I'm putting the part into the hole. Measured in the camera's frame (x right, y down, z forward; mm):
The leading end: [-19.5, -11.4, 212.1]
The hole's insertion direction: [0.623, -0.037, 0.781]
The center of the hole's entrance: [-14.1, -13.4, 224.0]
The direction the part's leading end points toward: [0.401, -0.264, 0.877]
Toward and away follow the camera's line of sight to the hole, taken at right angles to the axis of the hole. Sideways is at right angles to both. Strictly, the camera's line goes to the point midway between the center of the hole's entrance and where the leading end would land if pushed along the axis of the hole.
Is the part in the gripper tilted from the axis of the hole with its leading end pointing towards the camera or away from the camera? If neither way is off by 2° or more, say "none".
Away
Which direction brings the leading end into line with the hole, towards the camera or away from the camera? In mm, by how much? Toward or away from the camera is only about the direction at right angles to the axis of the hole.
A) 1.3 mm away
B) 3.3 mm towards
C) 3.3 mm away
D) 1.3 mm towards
C
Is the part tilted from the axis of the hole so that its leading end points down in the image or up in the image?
Up
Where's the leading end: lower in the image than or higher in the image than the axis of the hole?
Lower
